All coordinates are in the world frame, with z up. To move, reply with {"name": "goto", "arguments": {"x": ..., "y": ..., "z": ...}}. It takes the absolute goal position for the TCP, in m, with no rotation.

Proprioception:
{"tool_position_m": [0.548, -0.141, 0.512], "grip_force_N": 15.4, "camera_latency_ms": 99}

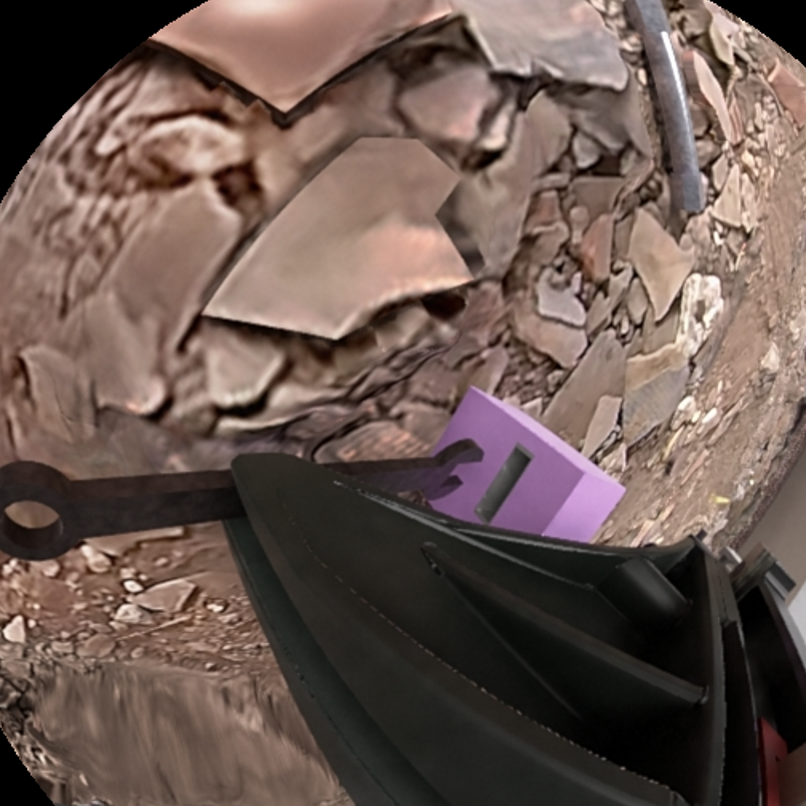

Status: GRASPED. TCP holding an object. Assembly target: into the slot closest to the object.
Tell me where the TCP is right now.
[0.548, -0.141, 0.512]
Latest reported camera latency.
99 ms
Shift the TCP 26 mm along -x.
{"name": "goto", "arguments": {"x": 0.522, "y": -0.141, "z": 0.512}}
